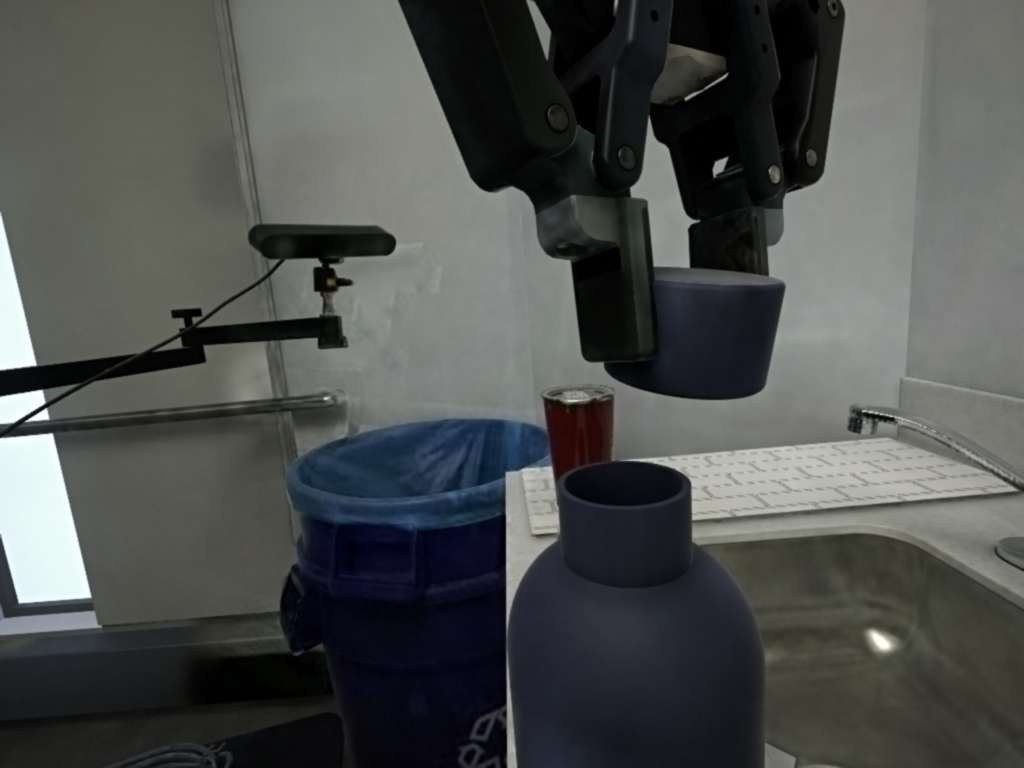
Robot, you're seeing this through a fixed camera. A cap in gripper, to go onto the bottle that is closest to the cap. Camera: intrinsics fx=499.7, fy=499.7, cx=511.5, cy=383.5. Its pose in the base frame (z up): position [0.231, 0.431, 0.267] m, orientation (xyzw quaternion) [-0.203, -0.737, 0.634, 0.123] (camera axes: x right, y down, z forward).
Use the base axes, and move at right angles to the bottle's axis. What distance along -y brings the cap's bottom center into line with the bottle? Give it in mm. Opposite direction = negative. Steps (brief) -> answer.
Move right ≈ -16.6 mm, along [-0.74, 0.67, 0.00]
Move farther from the camera ≈ -8.5 mm, along [-0.67, -0.74, 0.00]
y: -16.6 × 0.67 + -8.5 × -0.74 = -4.8 mm
So: 4.8

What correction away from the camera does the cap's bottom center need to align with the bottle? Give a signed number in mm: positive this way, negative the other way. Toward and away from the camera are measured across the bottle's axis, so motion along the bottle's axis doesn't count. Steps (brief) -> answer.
Bottom at (680, 374), bottle at (622, 482)
Gap along the axis ≈ 28.5 mm
Pushed straight on, it lands at (682, 472)
Its miss has a component of 10.7 px farther from the camera
Scale that way ≈ 1.27 px/mm
Offset = 10.7 / 1.27 = 8.4 mm
So: -8.4

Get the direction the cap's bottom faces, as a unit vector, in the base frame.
[0.02, -0.19, -0.98]

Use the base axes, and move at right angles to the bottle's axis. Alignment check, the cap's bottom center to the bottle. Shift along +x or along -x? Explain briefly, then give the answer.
Move right ≈ -16.6 mm, along [-0.74, 0.67, 0.00]
Move farther from the camera ≈ -8.5 mm, along [-0.67, -0.74, 0.00]
x: -16.6 × -0.74 + -8.5 × -0.67 = 18.0 mm
So: +x

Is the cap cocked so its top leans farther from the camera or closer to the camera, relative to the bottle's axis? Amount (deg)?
7° closer

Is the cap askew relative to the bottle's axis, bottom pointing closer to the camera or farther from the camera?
farther

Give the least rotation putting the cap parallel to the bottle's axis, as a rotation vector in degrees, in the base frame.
[11, 1, 0]

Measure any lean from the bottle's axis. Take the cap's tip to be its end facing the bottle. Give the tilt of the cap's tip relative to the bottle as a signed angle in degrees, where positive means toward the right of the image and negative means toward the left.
-8°

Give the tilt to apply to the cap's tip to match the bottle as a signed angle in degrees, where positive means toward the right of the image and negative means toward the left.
+8°

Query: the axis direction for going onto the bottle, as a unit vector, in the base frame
[0.00, 0.00, -1.00]

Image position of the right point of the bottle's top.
(692, 483)

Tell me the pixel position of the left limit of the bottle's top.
(557, 480)

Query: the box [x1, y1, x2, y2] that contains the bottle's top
[556, 460, 691, 509]

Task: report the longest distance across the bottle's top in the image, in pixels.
134

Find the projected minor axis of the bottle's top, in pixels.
49

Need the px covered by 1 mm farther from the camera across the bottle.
1.3

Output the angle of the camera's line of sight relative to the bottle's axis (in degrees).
69

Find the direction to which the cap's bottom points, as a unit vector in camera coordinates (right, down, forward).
[-0.03, 0.95, 0.32]

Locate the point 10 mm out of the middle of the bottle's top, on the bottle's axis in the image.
(620, 447)

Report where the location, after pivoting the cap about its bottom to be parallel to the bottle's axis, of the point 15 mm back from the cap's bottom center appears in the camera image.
(679, 320)

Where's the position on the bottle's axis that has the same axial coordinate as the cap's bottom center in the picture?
(618, 381)

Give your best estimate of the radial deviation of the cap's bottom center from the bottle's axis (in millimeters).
18.6
